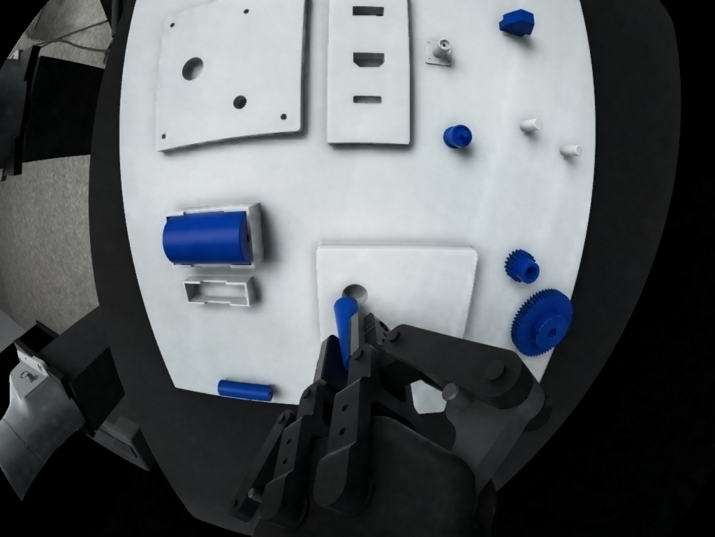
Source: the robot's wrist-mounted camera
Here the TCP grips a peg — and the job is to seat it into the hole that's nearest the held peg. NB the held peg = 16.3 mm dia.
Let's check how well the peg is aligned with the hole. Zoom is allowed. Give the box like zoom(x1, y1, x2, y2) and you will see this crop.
zoom(300, 250, 400, 350)
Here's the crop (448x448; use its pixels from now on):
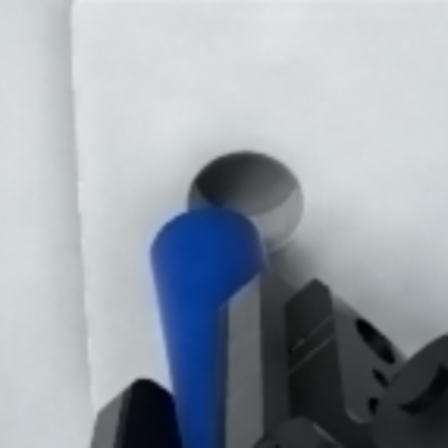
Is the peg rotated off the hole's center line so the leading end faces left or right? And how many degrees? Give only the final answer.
Left, 10°
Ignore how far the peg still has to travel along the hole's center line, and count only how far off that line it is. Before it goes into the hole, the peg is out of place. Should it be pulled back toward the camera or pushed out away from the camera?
Pulled back
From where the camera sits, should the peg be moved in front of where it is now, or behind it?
in front
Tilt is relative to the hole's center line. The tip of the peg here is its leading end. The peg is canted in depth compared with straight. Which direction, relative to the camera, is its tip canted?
Toward the camera
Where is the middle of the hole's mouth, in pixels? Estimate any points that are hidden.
(245, 205)
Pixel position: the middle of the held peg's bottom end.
(206, 251)
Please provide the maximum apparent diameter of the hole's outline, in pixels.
116 px
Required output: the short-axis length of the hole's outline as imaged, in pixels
103 px
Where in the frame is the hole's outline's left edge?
(187, 202)
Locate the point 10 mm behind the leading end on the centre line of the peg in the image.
(216, 295)
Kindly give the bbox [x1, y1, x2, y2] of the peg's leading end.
[149, 204, 261, 295]
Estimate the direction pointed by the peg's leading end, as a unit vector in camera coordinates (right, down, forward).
[-0.17, -0.49, 0.86]
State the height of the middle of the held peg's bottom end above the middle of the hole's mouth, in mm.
5.6 mm
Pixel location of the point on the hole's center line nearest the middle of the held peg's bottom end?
(245, 223)
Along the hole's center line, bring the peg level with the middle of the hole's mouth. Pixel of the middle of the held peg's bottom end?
(207, 233)
